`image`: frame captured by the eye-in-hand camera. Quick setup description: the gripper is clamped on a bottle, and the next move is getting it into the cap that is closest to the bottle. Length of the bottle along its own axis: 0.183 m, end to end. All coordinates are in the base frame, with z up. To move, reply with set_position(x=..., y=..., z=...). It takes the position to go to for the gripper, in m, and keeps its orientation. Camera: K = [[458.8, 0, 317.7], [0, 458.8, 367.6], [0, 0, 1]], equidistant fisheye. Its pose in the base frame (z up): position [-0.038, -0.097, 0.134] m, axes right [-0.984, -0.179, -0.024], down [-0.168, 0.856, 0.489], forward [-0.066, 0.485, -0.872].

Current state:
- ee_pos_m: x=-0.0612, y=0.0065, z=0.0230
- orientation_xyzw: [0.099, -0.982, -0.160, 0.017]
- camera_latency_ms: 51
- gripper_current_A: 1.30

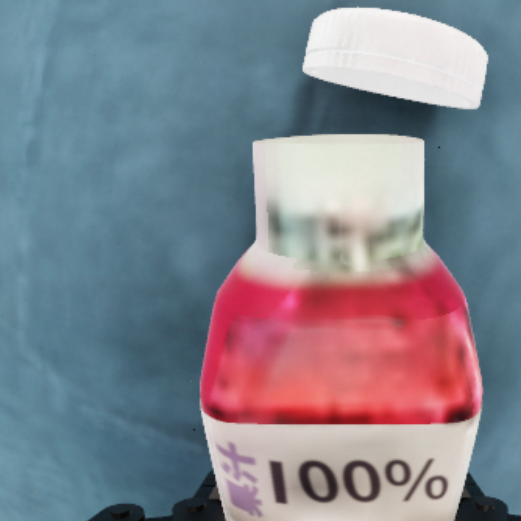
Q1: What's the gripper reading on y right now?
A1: 0.0065 m
